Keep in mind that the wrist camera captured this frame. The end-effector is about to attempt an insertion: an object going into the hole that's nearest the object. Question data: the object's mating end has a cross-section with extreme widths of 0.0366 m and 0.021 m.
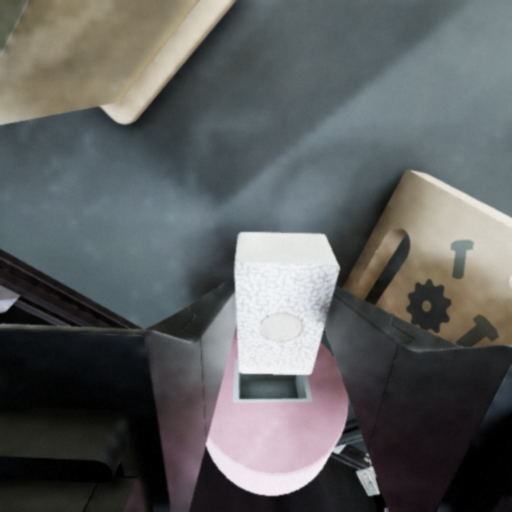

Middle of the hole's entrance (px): (271, 379)
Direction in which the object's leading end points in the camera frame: [-0.02, 0.81, 0.58]
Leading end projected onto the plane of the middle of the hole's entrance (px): (271, 375)
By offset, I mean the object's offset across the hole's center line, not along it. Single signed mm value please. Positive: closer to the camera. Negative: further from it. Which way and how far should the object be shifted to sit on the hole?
2.3
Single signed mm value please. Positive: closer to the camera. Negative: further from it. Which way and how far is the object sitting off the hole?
-2.3
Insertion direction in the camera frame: [-0.02, 0.81, 0.58]
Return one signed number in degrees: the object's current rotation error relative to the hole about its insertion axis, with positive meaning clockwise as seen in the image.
2.2
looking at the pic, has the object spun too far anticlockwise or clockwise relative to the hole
clockwise
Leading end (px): (273, 355)
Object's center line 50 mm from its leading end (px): (281, 286)
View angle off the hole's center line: 28.2 degrees
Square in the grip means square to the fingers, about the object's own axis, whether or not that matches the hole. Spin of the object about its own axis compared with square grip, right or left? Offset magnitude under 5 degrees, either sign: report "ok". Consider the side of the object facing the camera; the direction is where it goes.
ok
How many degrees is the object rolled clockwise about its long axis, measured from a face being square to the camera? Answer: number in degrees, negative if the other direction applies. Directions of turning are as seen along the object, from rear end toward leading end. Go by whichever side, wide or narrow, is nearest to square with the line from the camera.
-7.9
